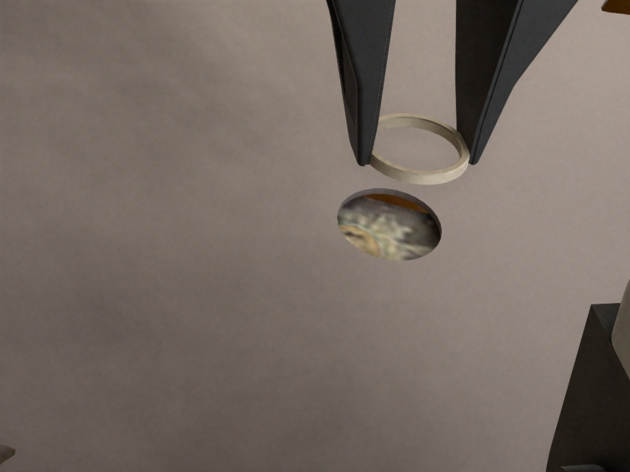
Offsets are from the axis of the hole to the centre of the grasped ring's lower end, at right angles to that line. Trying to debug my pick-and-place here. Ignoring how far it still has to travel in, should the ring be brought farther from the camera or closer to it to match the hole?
Farther
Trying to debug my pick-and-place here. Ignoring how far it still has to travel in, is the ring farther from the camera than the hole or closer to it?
Closer
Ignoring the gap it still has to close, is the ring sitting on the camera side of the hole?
Yes
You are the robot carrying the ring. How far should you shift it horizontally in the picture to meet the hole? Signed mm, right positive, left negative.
-1.8 mm
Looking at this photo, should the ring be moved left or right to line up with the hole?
It should be moved left.
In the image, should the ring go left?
Yes
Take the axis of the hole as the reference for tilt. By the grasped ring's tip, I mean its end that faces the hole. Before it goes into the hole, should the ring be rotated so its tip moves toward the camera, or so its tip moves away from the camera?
It should be rotated so its tip moves away from the camera.
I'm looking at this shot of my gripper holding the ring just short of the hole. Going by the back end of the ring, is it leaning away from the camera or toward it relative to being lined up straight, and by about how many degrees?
Away from the camera, 6°
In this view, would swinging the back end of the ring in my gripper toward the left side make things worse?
Yes
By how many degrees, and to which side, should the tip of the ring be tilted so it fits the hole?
2° to the left
